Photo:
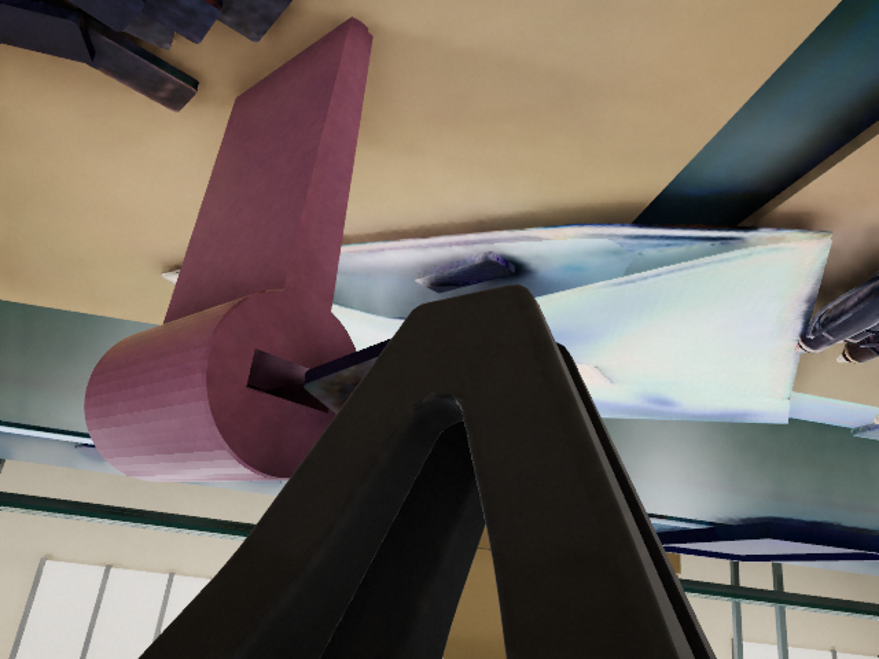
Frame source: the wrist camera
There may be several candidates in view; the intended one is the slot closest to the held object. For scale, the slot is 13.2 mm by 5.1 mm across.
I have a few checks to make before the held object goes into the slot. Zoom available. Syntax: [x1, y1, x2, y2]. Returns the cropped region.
[220, 310, 410, 500]
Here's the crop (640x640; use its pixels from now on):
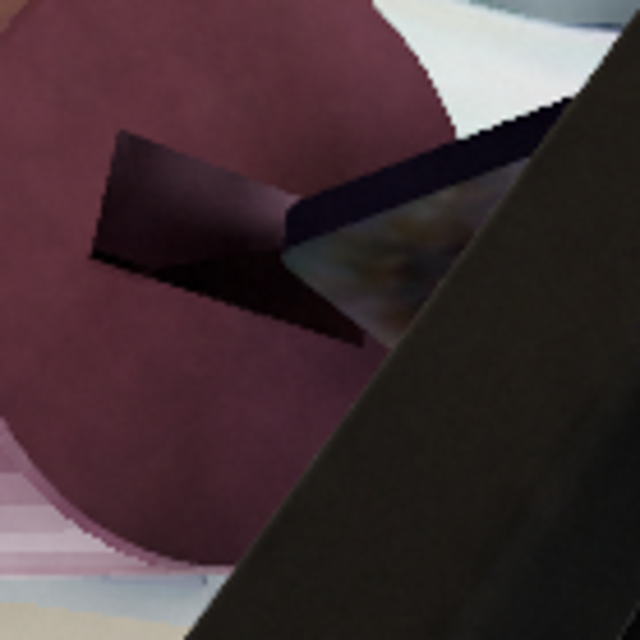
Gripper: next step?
Tilt the held object's tail end 9.9° toward the bottom of the picture and 18.8° nearer to the camera, pivoting on its leading end. Roll it 11.0° anticlockwise, as seen from its tail end. Move the held object 2.7 mm toward the top of the picture and 2.5 mm nearer to the camera. Then slide it straight in.
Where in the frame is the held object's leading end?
(354, 297)
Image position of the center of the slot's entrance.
(246, 243)
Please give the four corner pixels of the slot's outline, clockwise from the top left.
(118, 128), (384, 229), (363, 348), (89, 258)
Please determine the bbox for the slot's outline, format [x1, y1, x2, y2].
[89, 128, 384, 348]
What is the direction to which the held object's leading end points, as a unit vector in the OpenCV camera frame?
[-0.88, 0.33, 0.34]
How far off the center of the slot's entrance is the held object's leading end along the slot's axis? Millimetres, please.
3.1 mm
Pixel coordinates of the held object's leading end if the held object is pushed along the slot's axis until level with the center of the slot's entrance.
(305, 304)
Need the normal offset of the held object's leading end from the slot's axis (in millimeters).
3.7 mm
